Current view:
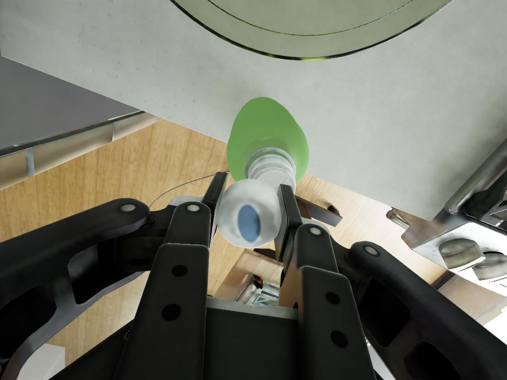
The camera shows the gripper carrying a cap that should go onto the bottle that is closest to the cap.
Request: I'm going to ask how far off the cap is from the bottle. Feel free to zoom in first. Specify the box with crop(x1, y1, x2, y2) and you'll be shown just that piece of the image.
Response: crop(180, 130, 320, 270)
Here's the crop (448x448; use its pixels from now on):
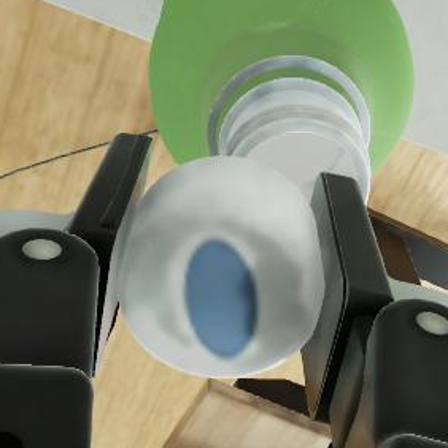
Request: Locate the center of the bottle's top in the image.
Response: (297, 190)
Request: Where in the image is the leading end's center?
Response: (224, 240)
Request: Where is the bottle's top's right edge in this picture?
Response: (371, 186)
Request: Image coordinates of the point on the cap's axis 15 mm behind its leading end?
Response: (221, 293)
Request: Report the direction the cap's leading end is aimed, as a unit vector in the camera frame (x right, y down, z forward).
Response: [0.02, -0.44, 0.90]
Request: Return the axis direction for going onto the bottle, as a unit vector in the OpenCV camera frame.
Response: [0.01, -0.46, 0.89]
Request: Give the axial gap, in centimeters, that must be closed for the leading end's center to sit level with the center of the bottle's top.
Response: 1.32 cm
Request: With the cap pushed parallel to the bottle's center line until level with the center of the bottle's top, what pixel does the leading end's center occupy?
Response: (226, 201)
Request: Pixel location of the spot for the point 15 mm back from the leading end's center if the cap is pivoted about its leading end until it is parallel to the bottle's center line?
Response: (221, 294)
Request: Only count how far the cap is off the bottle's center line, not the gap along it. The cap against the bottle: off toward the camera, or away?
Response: away
